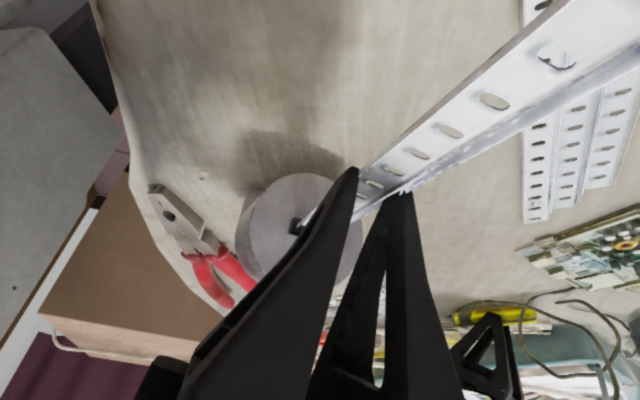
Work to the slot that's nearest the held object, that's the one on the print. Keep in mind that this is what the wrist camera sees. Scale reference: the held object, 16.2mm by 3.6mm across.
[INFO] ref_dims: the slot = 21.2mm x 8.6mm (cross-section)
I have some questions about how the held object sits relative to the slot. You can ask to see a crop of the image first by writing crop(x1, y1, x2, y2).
crop(270, 180, 370, 280)
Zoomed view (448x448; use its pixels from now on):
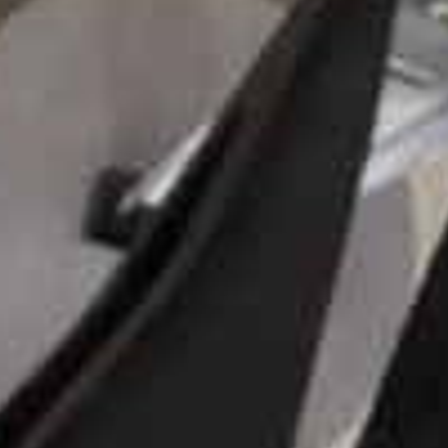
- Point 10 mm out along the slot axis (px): (206, 220)
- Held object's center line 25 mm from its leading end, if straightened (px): (258, 201)
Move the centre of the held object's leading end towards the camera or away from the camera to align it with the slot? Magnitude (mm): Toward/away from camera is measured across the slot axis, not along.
0.1 mm towards
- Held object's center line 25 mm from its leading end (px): (245, 183)
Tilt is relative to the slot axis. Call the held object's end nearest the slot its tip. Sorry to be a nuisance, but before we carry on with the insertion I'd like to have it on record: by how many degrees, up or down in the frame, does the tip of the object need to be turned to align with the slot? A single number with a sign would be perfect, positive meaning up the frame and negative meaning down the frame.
+5°
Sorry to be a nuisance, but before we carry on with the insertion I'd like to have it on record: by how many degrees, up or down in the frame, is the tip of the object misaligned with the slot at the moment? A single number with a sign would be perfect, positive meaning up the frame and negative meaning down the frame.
-5°
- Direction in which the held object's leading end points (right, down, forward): [-0.30, 0.27, 0.91]
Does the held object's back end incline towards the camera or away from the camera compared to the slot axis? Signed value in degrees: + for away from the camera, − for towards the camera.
-2
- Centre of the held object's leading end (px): (181, 227)
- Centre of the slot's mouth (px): (178, 229)
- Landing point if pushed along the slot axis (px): (179, 228)
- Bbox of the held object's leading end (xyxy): [116, 190, 245, 263]
